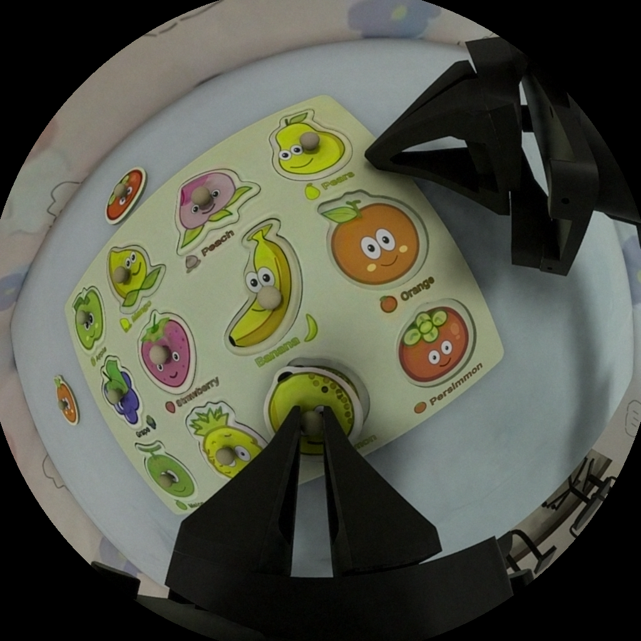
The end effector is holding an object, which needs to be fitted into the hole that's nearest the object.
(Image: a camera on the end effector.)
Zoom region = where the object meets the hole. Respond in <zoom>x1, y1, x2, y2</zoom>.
<zoom>220, 280, 430, 490</zoom>
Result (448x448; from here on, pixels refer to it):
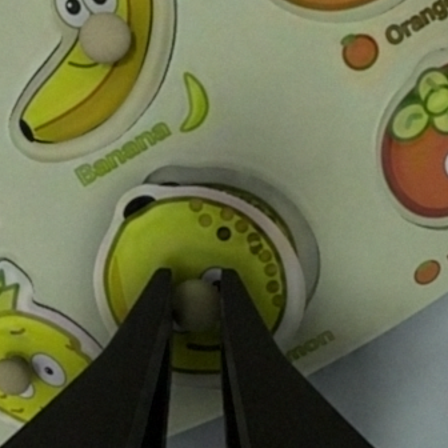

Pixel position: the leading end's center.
(198, 290)

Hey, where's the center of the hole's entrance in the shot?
(219, 266)

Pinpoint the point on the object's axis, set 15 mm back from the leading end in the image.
(197, 308)

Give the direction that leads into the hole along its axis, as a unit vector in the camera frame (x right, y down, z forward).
[0.02, -0.03, 1.00]

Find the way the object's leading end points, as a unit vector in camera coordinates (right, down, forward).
[-0.01, 0.14, 0.99]

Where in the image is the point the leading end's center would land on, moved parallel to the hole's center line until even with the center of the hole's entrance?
(200, 277)

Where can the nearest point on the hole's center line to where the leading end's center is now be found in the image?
(219, 278)

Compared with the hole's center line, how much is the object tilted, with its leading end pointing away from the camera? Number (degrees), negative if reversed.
10

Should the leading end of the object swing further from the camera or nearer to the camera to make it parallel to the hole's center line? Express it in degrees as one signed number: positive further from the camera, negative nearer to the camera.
-10

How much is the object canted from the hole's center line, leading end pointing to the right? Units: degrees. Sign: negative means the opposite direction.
-1

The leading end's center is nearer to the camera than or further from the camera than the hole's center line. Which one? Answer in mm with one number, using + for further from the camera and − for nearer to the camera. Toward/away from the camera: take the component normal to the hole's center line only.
3.6

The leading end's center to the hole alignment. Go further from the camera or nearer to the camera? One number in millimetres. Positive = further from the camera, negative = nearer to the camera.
-3.6
